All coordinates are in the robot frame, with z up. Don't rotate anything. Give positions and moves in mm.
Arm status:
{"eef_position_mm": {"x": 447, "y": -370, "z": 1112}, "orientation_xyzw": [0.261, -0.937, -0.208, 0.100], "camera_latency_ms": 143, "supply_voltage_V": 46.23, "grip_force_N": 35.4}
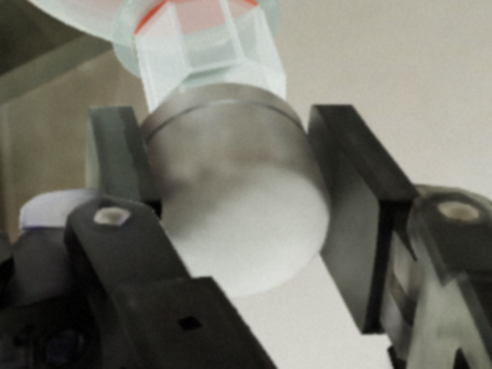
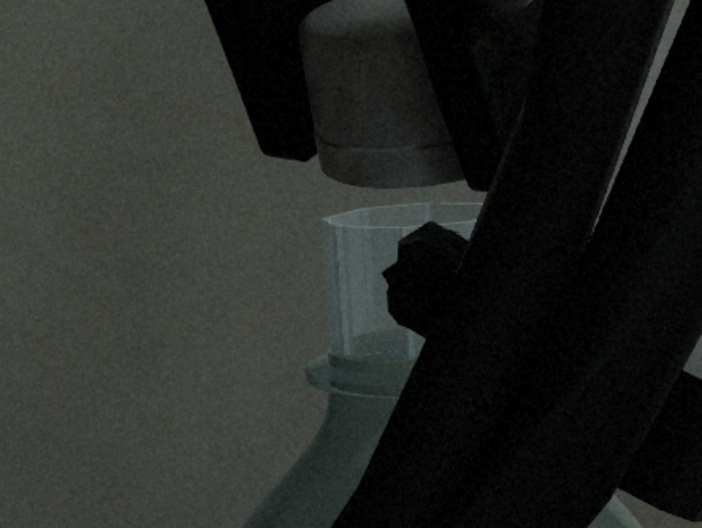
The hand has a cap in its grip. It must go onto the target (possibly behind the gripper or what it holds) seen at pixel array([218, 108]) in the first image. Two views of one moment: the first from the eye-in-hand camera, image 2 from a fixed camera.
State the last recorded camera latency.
143 ms
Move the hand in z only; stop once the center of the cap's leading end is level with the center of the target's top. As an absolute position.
{"x": 447, "y": -370, "z": 1103}
